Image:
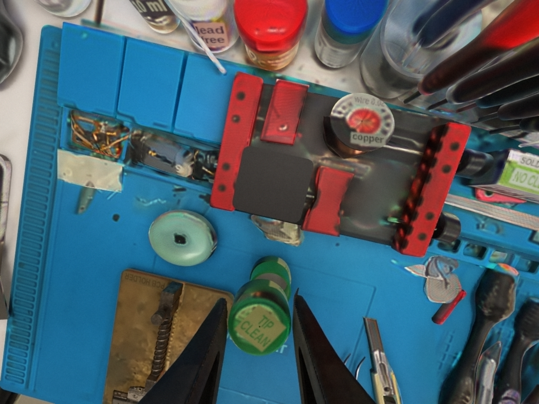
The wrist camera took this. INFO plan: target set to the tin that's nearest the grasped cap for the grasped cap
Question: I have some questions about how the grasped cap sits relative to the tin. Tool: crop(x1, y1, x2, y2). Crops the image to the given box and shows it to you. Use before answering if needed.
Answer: crop(220, 240, 330, 350)
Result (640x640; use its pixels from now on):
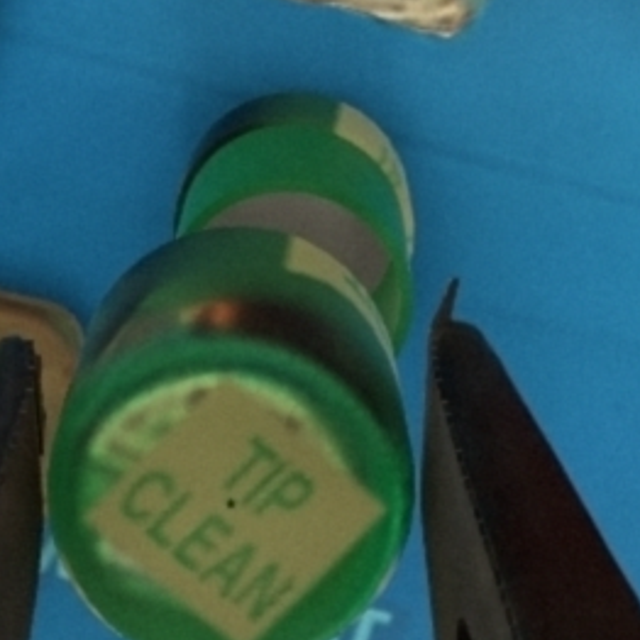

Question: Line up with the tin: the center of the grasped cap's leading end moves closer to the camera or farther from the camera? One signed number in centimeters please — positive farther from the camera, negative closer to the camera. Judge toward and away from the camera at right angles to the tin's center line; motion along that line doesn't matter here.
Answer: -0.10

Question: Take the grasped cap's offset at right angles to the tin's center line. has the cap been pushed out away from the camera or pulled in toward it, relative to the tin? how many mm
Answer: pushed out away from the camera, 1.0 mm

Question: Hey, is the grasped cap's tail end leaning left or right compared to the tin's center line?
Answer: Right

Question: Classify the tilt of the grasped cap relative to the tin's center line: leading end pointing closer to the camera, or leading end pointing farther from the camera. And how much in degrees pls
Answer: 5.9° farther

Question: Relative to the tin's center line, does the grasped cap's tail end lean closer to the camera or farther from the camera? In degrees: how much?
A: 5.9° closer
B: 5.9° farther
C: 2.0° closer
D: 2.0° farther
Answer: A

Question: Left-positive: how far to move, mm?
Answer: -4.2 mm

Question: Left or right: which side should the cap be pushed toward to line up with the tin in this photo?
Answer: right

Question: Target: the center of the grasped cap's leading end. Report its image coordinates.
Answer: (236, 384)

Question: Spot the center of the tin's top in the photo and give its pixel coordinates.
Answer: (288, 298)

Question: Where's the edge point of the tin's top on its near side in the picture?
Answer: (300, 179)

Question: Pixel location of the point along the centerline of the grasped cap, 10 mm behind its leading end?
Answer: (233, 449)

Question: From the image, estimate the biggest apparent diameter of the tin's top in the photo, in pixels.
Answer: 251

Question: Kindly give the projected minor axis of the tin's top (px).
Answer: 235

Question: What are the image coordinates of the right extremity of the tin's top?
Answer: (414, 313)

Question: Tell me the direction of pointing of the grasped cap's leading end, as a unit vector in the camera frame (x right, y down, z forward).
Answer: [-0.02, -0.01, 1.00]

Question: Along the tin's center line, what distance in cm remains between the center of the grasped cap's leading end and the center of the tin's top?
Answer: 1.34 cm

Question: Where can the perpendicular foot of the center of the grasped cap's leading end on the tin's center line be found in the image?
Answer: (282, 380)

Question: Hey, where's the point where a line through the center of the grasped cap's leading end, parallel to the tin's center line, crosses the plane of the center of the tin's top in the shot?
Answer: (247, 303)
